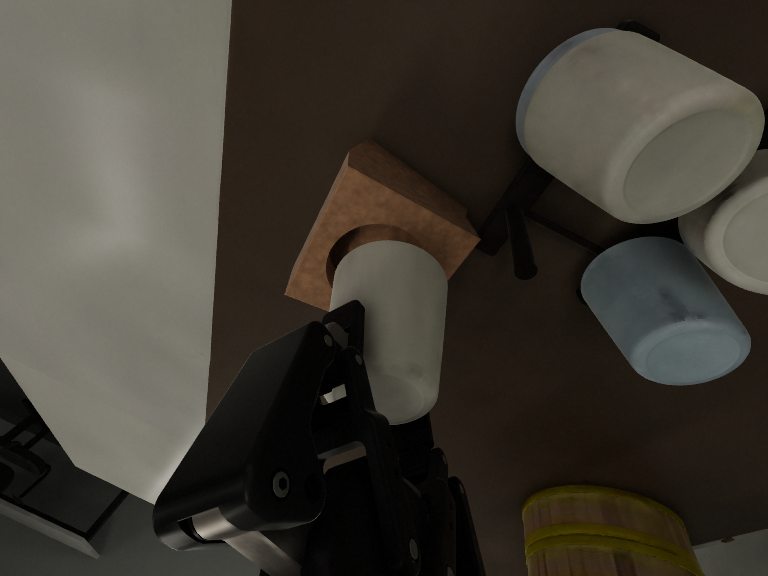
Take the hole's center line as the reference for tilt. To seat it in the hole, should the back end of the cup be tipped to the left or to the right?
right
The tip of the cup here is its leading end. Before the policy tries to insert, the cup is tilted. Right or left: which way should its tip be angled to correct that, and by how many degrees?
Left, 9.0 degrees
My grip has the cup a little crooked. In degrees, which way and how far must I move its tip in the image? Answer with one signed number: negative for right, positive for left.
9.0°
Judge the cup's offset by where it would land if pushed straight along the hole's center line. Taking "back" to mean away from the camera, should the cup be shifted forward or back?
back
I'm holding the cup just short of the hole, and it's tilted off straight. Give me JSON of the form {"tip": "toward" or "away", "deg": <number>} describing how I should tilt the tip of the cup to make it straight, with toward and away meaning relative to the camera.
{"tip": "away", "deg": 4.7}
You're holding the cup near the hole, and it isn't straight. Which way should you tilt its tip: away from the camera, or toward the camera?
away
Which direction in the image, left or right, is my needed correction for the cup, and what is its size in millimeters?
Left, 8 mm
